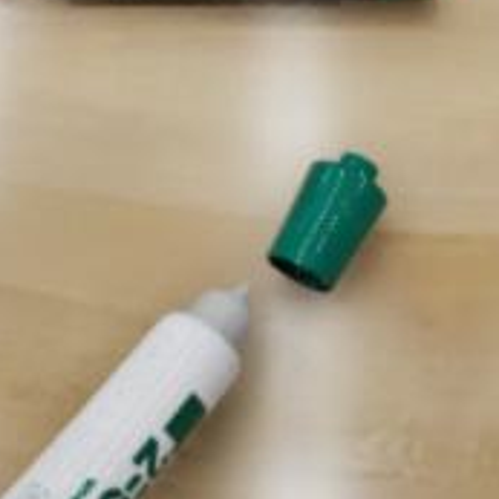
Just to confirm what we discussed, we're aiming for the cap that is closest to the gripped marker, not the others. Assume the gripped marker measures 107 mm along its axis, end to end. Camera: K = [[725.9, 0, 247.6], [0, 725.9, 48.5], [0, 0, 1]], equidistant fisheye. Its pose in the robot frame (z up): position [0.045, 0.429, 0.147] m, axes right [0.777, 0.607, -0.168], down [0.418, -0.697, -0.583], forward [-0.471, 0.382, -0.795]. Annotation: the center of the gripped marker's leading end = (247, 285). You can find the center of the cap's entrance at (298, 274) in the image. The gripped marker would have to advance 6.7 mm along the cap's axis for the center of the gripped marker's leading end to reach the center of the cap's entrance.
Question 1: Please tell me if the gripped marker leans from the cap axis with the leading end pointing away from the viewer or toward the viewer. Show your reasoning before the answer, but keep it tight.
If it were straight, the gripped marker would be seen about 80° from end-on
It's seen about 63° from end-on
Its rear end leans 80 - 63 = 17° toward the viewer, so its leading end points away from the viewer
Answer: Away

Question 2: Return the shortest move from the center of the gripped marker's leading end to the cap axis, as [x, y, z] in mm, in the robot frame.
[7.7, 1.0, -0.3]

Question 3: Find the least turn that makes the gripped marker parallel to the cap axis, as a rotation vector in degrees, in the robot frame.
[18, 2, 1]

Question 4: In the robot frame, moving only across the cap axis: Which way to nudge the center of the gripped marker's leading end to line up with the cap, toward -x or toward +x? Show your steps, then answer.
Move to the right ≈ 7.5 mm, along [0.95, 0.12, -0.27]
Move away from the viewer ≈ -1.8 mm, along [-0.27, -0.03, -0.96]
x: 7.5 × 0.95 + -1.8 × -0.27 = 7.6 mm
Answer: +x

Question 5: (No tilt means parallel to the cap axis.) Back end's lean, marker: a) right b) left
b

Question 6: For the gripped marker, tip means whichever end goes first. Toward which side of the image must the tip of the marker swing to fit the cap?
Left

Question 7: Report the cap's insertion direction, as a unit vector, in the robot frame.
[-0.13, 0.99, 0.00]

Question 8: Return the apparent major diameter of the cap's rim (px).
69

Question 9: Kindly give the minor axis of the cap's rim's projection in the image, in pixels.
15

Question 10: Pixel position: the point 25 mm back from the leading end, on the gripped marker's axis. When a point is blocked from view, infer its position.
(172, 379)

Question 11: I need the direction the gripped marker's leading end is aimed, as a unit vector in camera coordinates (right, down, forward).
[0.54, -0.52, 0.66]

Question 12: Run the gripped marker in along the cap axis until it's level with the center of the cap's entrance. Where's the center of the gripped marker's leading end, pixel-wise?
(264, 257)

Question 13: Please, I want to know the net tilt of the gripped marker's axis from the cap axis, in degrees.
18
